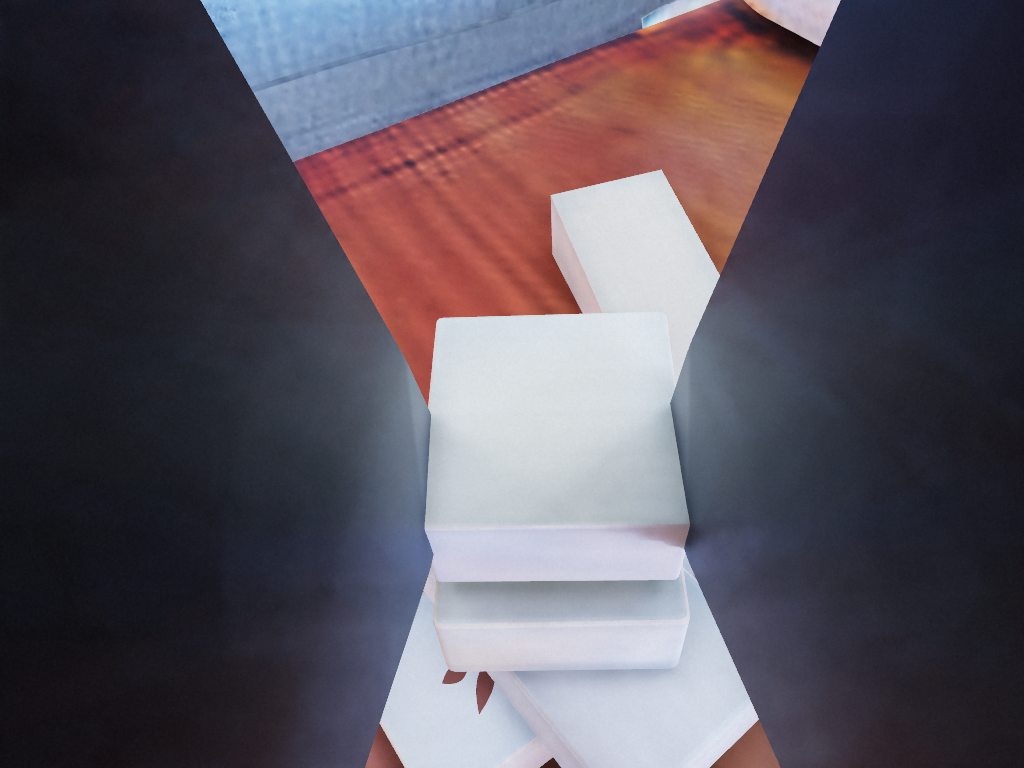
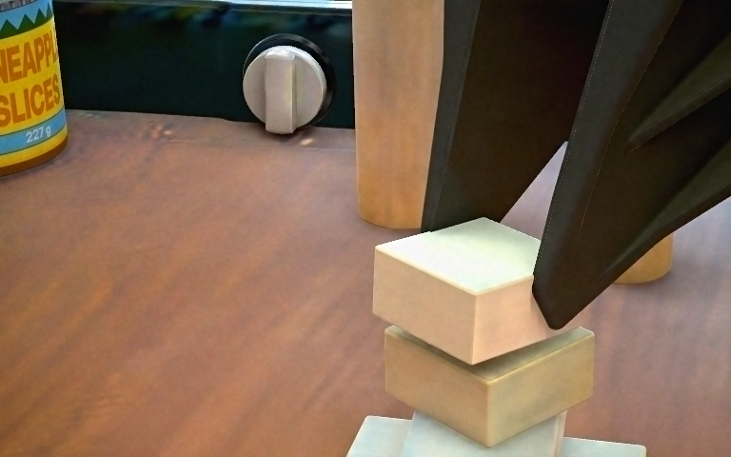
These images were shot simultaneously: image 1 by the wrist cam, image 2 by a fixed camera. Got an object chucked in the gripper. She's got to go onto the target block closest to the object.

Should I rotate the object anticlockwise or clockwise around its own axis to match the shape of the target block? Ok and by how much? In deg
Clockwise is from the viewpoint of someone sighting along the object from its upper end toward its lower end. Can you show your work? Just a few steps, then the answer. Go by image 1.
Across its lower end, its midline runs from (443, 475) to (667, 471)
Matched to the target block, that would run from (443, 477) to (666, 469)
So it's rolled about 1° clockwise
=> Anticlockwise, 1 deg

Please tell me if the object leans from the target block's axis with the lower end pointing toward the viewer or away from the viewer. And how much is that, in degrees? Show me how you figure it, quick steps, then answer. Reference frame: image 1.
If it were straight, the object would be seen about 34° from end-on
It's seen about 30° from end-on
Its upper end leans 34 - 30 = 4° toward the viewer, so its lower end points away from the viewer
=> Away, 4 deg

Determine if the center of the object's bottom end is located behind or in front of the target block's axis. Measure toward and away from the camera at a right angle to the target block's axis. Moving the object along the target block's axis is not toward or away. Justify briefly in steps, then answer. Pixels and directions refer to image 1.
Image 1: lower end at (554, 473), target block at (556, 514)
Image 2: lower end at (475, 321), target block at (489, 330)
Let g be the gap along the axis, d the offset away from image 1's camera, and s the offset to the right in image 1
s ≈ -0.1 mm
In image 1 it looks 5.2 mm out along the axis: 0.52 g + 0.85 d = 5.2
In image 2 it looks 1.8 mm out along the axis: 0.89 g - 0.32 d + 0.32 s = 1.8
Solving: g = 3.5 mm, d = 4.0 mm
=> Behind

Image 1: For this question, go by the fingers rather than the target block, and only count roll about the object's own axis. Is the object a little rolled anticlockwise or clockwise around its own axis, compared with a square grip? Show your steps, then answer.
Across its lower end, its midline runs from (443, 475) to (667, 471)
Square in the fingers, that would run from (443, 478) to (666, 468)
So it's rolled about 2° clockwise
=> Clockwise
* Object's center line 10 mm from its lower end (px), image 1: (552, 431)
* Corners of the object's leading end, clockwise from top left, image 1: (450, 384), (656, 379), (679, 581), (434, 583)
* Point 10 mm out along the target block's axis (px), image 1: (555, 470)
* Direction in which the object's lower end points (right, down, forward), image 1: [0.06, 0.59, 0.80]
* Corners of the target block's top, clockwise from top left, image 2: (381, 328), (488, 283), (598, 331), (490, 383)
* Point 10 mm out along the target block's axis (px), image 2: (489, 285)
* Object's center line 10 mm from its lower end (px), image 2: (478, 274)
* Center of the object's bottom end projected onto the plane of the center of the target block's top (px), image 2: (475, 336)
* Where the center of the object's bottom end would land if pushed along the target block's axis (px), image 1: (554, 488)

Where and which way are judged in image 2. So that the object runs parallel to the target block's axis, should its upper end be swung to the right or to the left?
Left

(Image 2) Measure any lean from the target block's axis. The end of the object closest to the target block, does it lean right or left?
It leans left.
